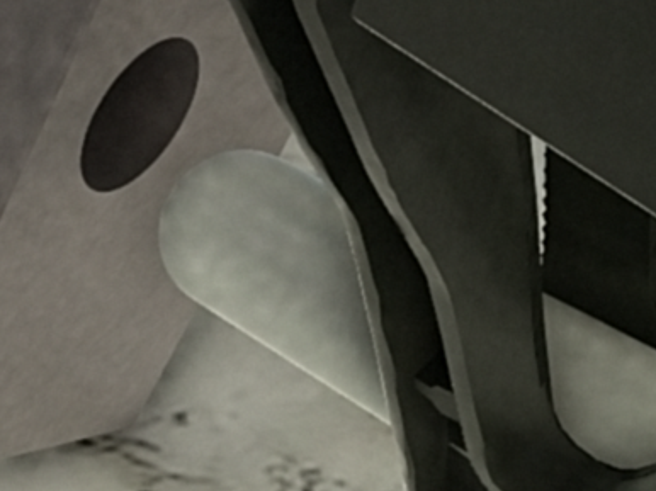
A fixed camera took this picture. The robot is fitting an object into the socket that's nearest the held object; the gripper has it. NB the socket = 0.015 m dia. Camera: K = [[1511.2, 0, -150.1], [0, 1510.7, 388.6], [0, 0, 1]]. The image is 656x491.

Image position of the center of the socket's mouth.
(140, 116)

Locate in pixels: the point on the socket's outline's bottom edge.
(92, 190)

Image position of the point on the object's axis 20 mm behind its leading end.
(376, 309)

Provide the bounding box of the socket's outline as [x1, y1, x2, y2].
[80, 37, 199, 192]

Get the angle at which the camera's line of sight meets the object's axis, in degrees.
64°

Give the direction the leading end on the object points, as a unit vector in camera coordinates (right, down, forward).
[-0.67, -0.52, 0.54]

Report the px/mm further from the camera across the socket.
5.4

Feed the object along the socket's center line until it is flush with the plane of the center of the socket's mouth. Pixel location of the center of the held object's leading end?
(122, 159)

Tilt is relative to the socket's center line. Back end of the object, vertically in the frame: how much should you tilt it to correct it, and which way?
3°, down

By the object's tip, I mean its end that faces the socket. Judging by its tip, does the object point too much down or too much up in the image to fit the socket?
down

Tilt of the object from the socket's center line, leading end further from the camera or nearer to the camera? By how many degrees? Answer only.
further, 1°

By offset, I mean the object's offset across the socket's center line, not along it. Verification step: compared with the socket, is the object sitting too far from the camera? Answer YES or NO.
YES

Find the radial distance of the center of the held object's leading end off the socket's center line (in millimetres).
4.2 mm
